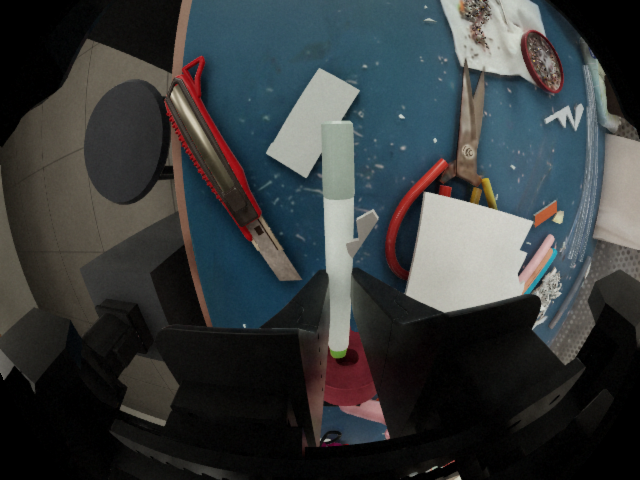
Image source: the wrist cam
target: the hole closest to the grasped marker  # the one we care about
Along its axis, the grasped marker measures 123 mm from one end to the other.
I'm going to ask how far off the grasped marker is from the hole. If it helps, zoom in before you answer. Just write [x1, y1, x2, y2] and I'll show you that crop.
[290, 300, 390, 400]
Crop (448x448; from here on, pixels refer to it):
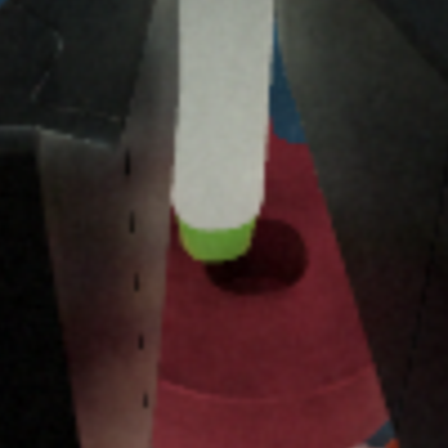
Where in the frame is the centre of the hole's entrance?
[254, 255]
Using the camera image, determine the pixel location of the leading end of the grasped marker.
[215, 237]
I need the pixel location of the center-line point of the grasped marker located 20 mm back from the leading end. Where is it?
[217, 146]
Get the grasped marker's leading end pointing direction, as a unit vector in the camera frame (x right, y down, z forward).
[0.04, 0.88, 0.47]
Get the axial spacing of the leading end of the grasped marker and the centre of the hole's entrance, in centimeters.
0.42 cm
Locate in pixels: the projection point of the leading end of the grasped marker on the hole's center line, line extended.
[255, 235]
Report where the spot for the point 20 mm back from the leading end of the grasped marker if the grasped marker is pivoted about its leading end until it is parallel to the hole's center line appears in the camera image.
[213, 131]
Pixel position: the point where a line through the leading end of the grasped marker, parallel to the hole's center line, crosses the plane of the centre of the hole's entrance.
[216, 257]
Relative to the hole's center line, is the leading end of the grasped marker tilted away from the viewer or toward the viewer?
Away
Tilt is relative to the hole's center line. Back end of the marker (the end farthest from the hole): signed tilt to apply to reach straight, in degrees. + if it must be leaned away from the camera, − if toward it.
8°
